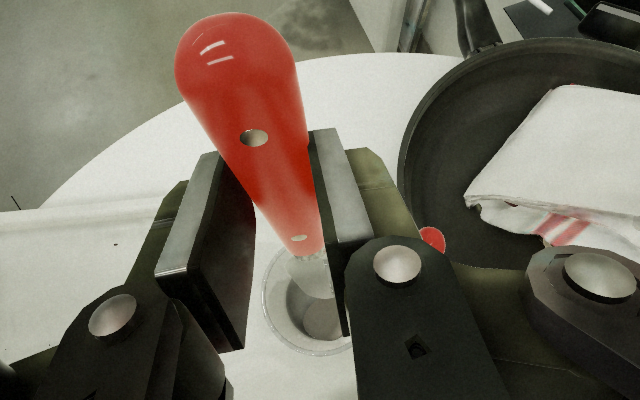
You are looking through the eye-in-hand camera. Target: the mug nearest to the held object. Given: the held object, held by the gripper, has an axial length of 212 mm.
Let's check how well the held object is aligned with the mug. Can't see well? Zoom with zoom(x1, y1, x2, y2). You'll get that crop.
zoom(200, 180, 420, 400)
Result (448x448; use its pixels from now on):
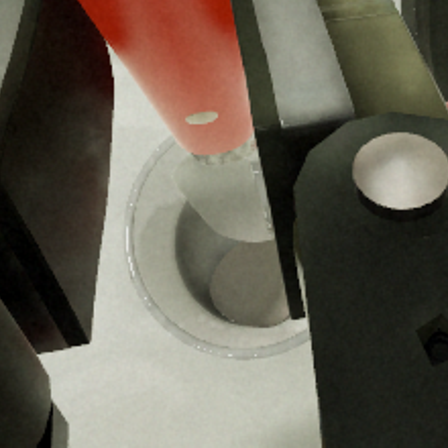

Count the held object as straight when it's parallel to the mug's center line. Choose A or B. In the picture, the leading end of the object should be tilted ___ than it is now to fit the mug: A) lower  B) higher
B

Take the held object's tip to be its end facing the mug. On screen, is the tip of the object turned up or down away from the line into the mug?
down

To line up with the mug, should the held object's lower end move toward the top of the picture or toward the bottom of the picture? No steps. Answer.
Up

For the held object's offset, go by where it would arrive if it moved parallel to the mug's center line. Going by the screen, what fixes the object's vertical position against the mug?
Bring it higher
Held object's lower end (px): (258, 240)
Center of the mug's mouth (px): (243, 227)
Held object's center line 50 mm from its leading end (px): (244, 209)
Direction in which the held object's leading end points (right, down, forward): [0.09, 0.41, 0.91]
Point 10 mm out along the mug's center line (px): (241, 225)
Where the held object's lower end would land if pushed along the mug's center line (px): (258, 240)
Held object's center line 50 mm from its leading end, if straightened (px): (250, 229)
